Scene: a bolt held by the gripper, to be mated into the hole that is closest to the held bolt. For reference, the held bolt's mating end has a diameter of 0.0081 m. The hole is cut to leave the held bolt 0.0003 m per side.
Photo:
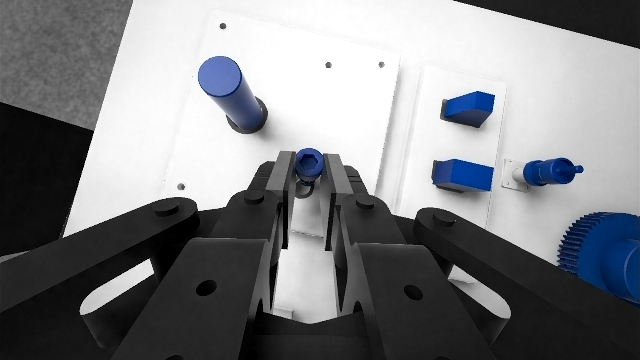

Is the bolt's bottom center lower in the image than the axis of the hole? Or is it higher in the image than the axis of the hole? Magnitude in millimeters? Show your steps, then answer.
Bottom at [307, 179], hole at [302, 186]
Gap along the axis ≈ 1.9 mm
Pushed straight in, it lands at [307, 179]
Its miss has a component of 7.3 px up in the image
Scale that way ≈ 1.87 px/mm
Offset = 7.3 / 1.87 = 3.9 mm
Final answer: higher, 3.9 mm
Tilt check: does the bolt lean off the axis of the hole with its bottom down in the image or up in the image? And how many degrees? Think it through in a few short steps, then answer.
Bottom at [307, 179]
20 mm back along its center line: [308, 167]
If it were straight, that would be at [308, 175]
The difference has a component of 8.0 px up in the image
At about 2.24 px/mm, that's 8.0 / 2.24 = 3.6 mm
Its back end leans asin(3.6 / 20) = 10° that way, so its bottom points down in the image
Final answer: down, 10 degrees
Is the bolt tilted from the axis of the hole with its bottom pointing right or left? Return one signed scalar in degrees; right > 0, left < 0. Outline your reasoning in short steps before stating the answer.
Bottom at [307, 179]
20 mm back along its center line: [308, 167]
If it were straight, that would be at [308, 175]
The difference has a component of 0.6 px right
At about 2.26 px/mm, that's 0.6 / 2.26 = 0.3 mm
Its back end leans asin(0.3 / 20) = 1° that way, so its bottom points left
Final answer: -1
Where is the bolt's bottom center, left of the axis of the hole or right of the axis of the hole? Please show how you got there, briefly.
Bottom at [307, 179], hole at [302, 186]
Gap along the axis ≈ 1.9 mm
Pushed straight in, it lands at [307, 179]
Its miss has a component of 5.3 px right
Scale that way ≈ 1.87 px/mm
Offset = 5.3 / 1.87 = 2.8 mm
Final answer: right
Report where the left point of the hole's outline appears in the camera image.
[293, 186]
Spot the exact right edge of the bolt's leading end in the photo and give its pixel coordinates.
[315, 179]
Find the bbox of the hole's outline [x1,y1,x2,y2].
[294, 178, 310, 194]
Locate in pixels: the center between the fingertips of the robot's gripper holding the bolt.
[308, 180]
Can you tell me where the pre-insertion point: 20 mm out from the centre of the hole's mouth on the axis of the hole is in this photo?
[301, 184]
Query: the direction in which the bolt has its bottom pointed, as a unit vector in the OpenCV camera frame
[-0.07, 0.25, 0.97]
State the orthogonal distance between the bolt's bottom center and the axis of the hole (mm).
4.8 mm
